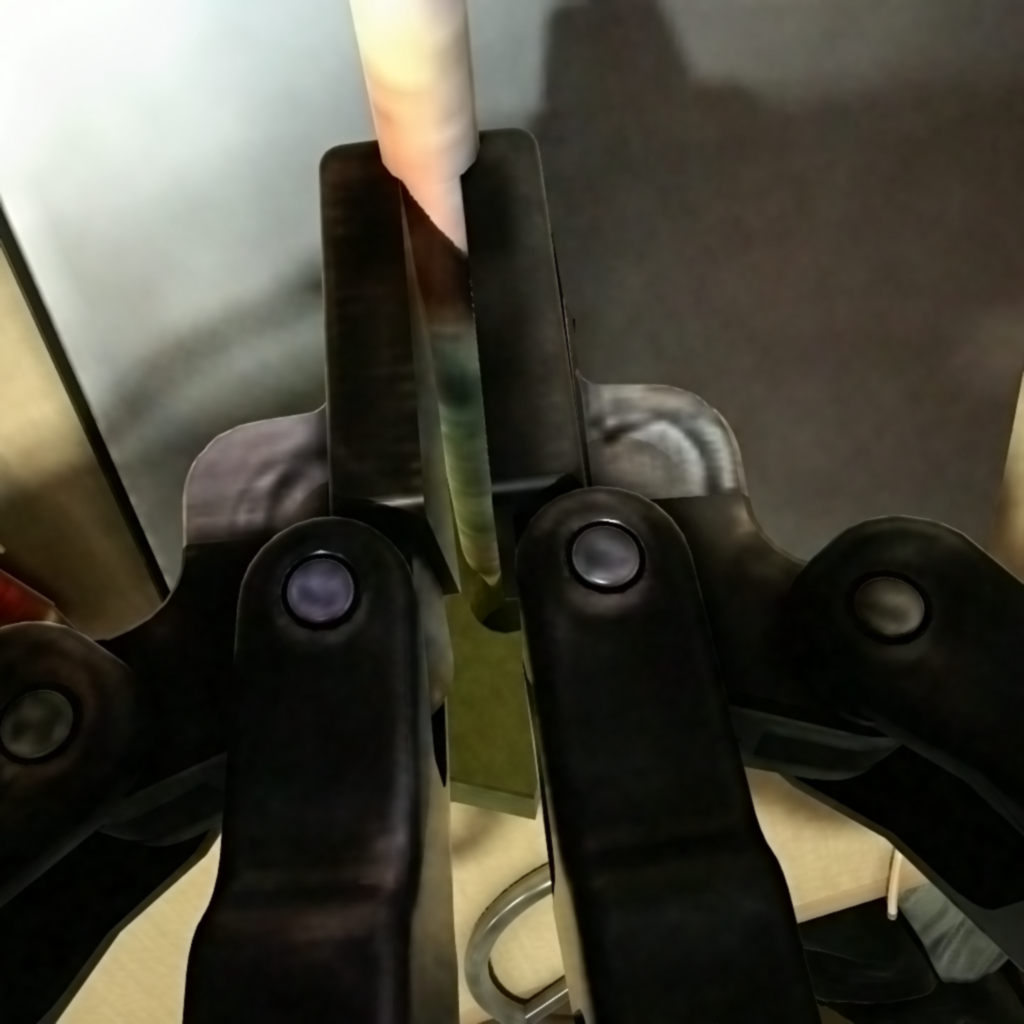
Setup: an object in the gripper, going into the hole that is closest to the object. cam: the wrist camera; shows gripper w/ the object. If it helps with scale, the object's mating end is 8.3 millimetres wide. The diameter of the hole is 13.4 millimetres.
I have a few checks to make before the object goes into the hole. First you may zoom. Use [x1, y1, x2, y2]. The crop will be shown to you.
[390, 500, 570, 680]
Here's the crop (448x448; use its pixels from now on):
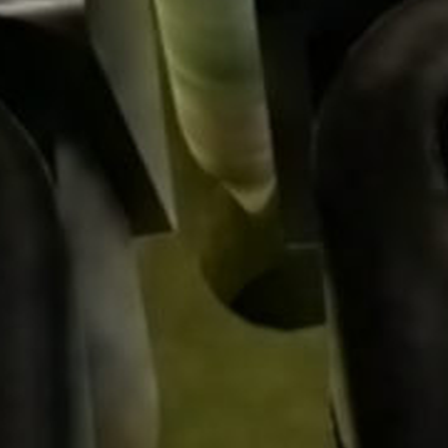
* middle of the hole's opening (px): (289, 239)
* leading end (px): (254, 204)
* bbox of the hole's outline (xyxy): [195, 149, 383, 331]
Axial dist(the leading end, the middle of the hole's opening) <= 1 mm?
yes
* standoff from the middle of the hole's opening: 0.1 mm
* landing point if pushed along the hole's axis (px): (254, 204)
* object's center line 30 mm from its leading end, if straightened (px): (234, 63)
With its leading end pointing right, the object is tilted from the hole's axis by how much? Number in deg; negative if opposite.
0
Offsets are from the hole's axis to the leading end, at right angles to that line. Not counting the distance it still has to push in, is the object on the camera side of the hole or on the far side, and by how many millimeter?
On the far side, 2.9 mm.
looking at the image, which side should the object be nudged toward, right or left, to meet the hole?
right
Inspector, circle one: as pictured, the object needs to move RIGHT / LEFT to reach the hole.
Right
